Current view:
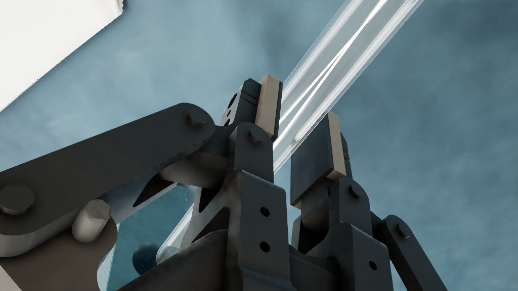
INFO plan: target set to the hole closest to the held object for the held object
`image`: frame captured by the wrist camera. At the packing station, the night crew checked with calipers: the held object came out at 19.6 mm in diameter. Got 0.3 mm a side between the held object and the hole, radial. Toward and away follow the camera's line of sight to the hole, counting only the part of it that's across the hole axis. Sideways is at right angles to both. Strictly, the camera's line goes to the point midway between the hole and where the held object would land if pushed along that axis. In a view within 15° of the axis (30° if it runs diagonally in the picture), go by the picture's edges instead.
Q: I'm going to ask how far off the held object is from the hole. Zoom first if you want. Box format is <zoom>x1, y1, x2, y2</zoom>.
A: <zoom>100, 141, 250, 291</zoom>
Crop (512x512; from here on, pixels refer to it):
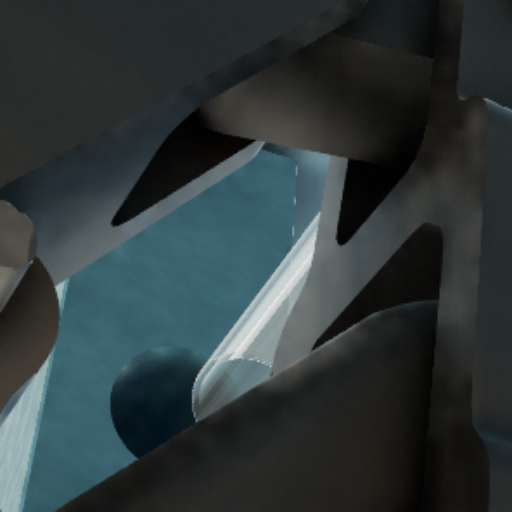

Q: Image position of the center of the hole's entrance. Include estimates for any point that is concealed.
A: (179, 409)

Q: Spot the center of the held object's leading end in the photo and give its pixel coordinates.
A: (253, 410)

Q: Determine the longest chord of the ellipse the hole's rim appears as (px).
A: 140

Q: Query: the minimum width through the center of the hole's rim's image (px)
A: 123

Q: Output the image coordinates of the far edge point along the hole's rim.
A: (218, 364)

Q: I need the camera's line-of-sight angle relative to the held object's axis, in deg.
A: 41

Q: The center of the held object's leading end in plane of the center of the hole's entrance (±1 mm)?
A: Yes

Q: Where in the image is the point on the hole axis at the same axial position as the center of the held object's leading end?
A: (181, 406)

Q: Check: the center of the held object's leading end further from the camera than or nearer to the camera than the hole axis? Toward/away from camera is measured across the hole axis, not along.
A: Further

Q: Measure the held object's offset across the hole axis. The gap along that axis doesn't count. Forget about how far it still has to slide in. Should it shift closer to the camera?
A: Yes

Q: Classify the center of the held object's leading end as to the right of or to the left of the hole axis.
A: Right

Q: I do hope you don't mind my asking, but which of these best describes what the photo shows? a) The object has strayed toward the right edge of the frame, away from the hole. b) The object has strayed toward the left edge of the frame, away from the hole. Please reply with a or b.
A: a

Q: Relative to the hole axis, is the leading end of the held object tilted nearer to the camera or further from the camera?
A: Nearer
